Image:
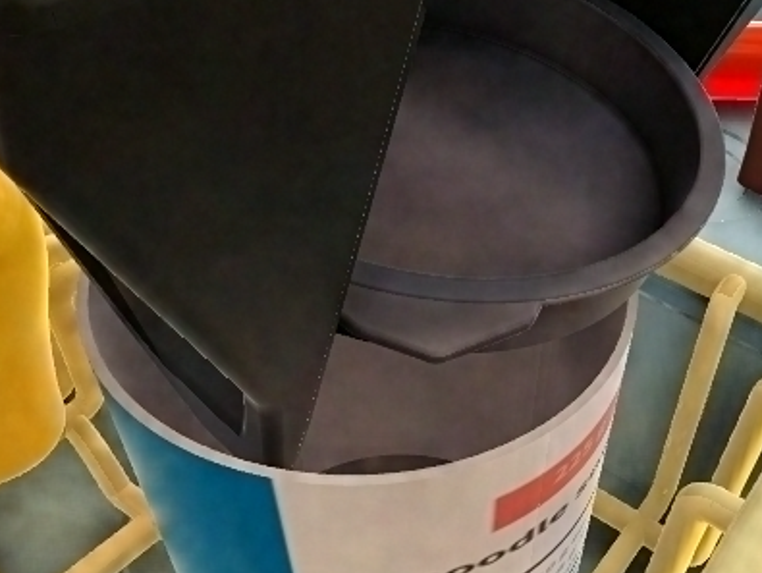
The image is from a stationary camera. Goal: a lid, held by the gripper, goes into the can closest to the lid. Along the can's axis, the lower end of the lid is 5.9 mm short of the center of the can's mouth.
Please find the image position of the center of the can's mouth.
(373, 264)
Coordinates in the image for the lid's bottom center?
(433, 164)
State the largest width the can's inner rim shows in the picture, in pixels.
540 px
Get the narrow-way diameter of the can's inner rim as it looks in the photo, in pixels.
352 px
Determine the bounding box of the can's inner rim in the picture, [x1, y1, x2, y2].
[88, 123, 628, 476]
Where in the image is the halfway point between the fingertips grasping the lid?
(425, 306)
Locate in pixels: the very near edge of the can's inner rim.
(371, 476)
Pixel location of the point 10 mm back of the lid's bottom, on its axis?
(442, 94)
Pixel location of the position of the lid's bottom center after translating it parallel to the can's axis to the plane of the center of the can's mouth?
(432, 204)
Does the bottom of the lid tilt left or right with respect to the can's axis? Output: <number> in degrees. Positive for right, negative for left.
-5.7
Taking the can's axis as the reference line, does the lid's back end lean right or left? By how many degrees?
Right, 5.7 degrees
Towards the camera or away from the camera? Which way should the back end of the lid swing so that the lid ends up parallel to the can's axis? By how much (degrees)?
Away, 4.4 degrees
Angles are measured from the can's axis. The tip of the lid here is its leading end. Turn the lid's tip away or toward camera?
toward
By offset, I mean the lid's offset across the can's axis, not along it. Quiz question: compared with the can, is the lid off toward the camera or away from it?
Away from it
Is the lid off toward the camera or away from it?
away
